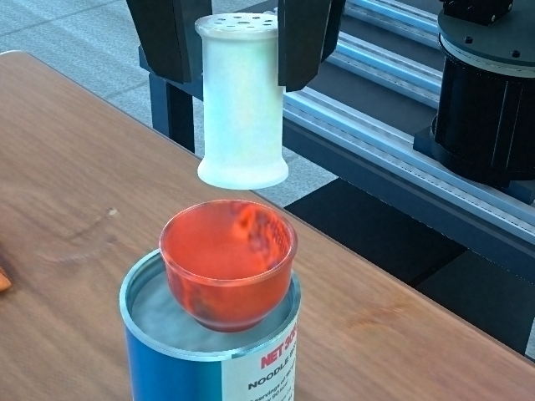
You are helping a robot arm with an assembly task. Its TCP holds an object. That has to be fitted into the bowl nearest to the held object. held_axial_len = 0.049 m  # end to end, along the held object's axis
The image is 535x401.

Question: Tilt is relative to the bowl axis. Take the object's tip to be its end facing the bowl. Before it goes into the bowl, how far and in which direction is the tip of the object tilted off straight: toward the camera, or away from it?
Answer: 12° toward the camera
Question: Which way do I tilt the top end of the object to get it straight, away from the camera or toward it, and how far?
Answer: Toward the camera, 12 degrees
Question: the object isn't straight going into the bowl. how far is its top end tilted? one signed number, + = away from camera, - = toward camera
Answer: +12°
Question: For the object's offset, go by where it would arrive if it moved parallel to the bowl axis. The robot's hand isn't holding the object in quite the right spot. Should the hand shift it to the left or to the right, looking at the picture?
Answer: It should shift it to the left.
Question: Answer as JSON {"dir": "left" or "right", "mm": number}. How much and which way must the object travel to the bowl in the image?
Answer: {"dir": "left", "mm": 5.1}
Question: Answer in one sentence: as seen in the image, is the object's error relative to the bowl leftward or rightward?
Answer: Its error is rightward.
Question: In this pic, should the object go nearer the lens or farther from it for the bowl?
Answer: Nearer
